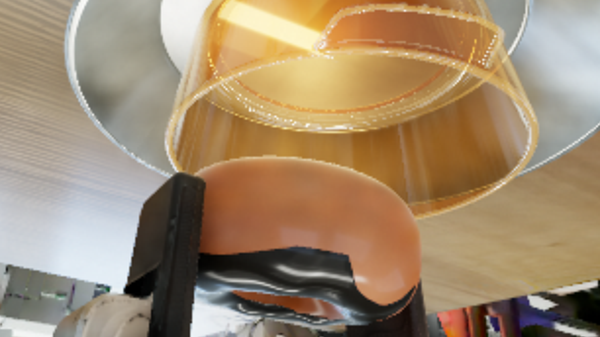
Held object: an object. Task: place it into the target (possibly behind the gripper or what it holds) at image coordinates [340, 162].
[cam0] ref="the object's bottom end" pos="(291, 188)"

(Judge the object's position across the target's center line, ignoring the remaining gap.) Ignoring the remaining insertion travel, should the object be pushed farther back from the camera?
No.
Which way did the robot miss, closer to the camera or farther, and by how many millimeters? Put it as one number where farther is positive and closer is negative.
+4.1 mm
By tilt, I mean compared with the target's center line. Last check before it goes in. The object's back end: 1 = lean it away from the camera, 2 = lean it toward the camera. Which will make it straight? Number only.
2
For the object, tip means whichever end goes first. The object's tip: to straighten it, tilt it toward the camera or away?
Away, by 6.3°.
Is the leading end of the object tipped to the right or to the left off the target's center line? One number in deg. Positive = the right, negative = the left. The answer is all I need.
4.0
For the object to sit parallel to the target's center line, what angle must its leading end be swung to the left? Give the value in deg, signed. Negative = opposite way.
4.0
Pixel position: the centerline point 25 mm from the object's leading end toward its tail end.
(283, 293)
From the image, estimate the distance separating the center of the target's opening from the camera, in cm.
13.4 cm
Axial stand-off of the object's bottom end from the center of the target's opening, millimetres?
5.0 mm
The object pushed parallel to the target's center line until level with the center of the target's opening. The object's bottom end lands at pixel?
(291, 169)
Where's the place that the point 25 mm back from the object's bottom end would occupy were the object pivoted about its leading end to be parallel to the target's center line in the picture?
(290, 291)
